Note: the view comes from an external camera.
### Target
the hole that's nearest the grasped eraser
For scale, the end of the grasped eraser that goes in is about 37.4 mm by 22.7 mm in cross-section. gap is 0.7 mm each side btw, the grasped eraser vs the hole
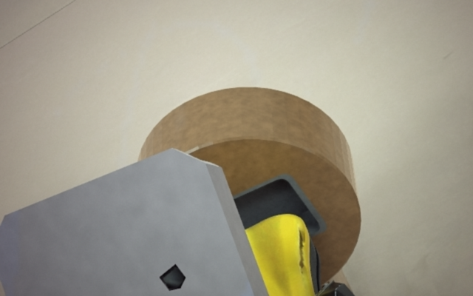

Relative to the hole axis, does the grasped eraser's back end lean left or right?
right
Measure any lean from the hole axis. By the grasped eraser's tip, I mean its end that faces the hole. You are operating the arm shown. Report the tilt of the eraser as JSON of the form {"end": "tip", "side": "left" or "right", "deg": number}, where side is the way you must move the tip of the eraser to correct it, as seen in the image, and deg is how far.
{"end": "tip", "side": "right", "deg": 9}
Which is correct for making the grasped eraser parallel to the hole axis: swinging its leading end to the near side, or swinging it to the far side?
far side
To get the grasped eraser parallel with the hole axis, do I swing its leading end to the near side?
no
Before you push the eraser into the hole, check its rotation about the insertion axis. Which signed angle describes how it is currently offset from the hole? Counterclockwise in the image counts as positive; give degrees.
-13°
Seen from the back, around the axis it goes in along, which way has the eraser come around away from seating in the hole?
Clockwise
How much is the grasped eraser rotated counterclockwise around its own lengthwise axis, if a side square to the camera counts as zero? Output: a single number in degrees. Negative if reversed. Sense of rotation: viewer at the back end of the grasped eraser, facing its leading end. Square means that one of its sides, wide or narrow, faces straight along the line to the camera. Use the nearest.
7
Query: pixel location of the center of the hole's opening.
[248, 227]
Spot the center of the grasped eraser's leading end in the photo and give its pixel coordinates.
[248, 240]
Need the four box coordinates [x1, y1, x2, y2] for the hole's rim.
[173, 175, 322, 277]
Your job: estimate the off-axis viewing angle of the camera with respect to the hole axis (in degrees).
41°
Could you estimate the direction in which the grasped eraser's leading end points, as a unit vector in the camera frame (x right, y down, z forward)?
[-0.20, -0.80, 0.57]
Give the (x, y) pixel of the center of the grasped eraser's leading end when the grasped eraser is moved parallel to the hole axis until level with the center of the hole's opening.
[248, 227]
